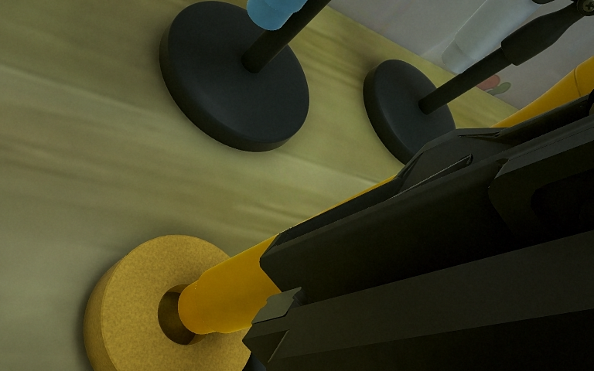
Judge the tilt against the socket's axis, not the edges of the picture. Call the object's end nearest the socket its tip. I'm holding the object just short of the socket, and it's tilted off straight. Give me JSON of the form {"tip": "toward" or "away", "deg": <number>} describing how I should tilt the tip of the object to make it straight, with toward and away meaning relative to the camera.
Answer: {"tip": "away", "deg": 7}

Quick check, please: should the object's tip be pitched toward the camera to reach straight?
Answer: No

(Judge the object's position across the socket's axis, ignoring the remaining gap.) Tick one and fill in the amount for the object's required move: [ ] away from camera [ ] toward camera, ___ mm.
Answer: Toward camera, 5 mm
